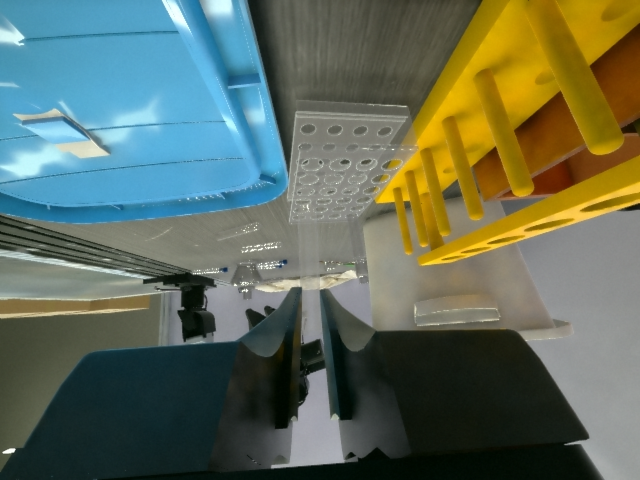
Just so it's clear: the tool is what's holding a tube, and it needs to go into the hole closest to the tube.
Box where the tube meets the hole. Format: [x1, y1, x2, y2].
[220, 120, 370, 270]
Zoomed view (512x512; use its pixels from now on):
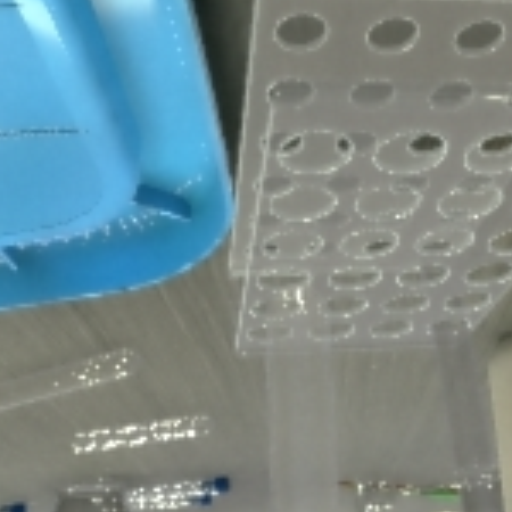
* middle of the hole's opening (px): (315, 154)
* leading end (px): (296, 284)
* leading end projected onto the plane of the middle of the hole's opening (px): (283, 158)
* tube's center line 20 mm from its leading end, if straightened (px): (307, 389)
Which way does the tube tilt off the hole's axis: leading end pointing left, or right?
right
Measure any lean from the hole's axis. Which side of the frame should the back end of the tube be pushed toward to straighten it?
Right
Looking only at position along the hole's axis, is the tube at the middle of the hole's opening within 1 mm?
no
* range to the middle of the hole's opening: 16.2 cm
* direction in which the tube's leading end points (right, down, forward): [-0.04, -0.99, 0.09]
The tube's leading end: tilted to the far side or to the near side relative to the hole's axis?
near side
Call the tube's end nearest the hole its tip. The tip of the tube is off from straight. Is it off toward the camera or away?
toward
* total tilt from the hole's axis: 11°
